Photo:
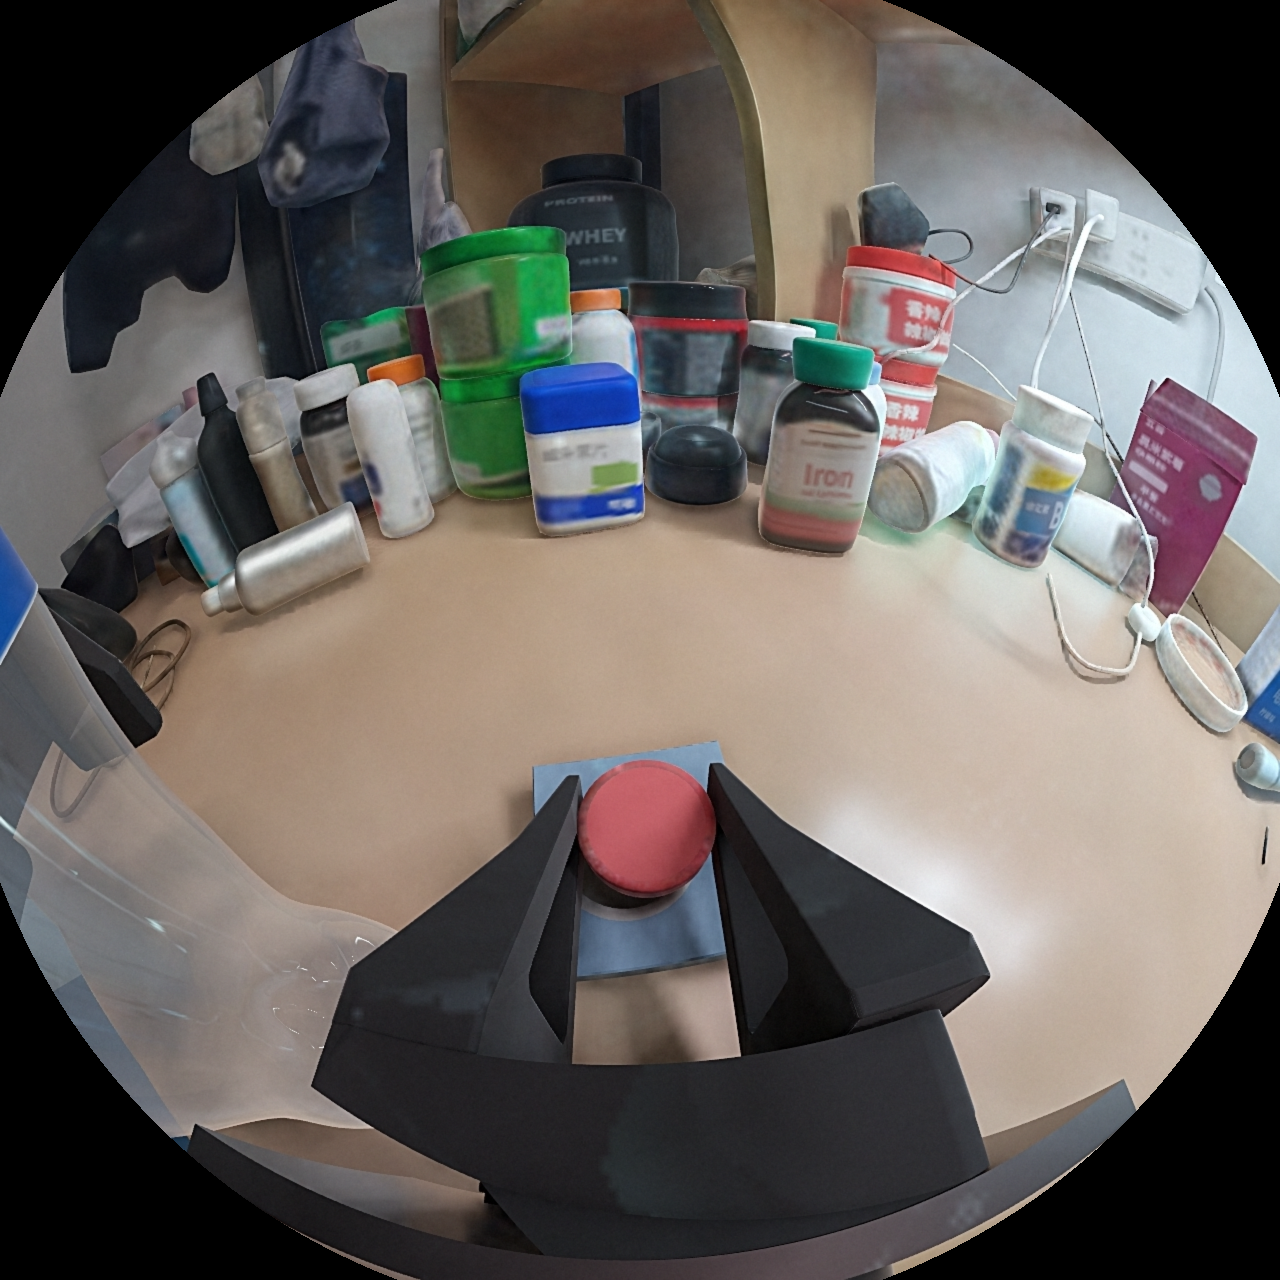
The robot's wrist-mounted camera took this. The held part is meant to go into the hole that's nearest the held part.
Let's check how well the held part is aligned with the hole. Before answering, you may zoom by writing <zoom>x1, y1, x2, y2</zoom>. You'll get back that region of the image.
<zoom>530, 770, 800, 1040</zoom>
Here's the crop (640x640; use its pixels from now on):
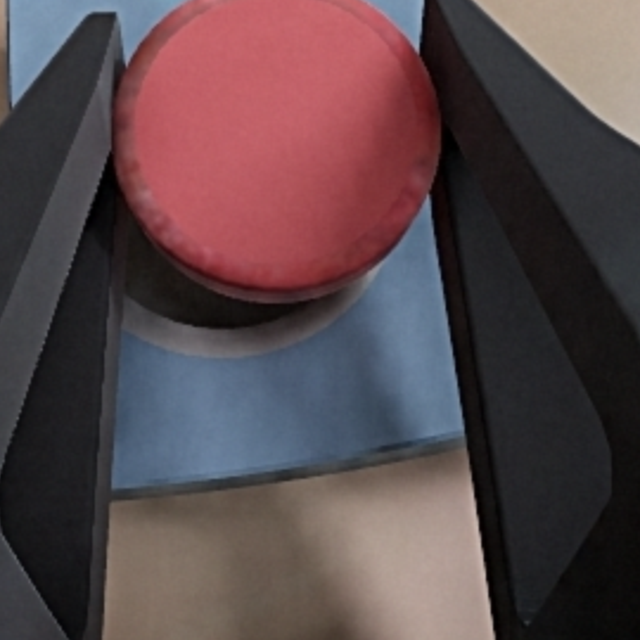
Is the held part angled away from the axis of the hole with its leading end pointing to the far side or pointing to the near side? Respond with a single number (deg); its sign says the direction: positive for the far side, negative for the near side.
12
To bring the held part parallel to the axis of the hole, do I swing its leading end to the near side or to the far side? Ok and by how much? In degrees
12° to the near side
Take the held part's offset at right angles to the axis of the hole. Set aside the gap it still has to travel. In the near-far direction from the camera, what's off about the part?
It's too near the camera.
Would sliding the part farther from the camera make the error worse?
No
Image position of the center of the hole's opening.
(224, 192)
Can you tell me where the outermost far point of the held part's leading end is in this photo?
(257, 18)
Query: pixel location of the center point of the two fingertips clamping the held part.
(272, 44)
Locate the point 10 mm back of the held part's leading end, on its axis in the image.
(275, 140)
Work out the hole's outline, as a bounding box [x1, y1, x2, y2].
[81, 68, 367, 328]
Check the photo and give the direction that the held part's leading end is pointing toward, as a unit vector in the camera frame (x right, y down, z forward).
[0.01, 0.55, 0.83]
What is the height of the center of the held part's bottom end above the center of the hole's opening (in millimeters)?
12
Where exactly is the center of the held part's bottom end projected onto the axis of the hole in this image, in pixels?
(217, 155)
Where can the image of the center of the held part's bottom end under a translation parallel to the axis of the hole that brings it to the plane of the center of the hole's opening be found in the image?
(277, 194)
